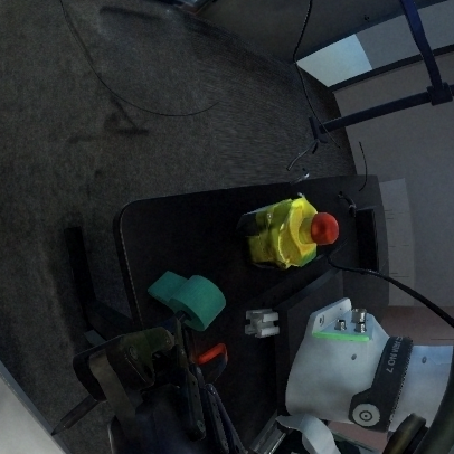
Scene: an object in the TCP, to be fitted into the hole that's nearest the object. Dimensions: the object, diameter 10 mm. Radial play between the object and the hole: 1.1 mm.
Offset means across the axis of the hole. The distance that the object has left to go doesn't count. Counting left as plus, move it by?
-2.5 mm
